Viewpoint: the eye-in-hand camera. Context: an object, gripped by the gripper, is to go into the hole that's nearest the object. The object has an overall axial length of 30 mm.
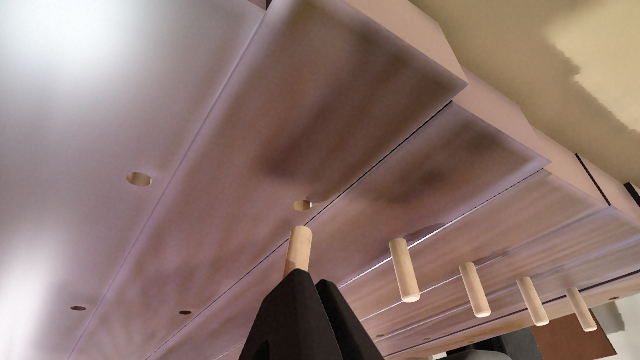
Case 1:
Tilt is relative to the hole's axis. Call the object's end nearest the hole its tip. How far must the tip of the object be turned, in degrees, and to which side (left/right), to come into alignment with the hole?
11 degrees, left
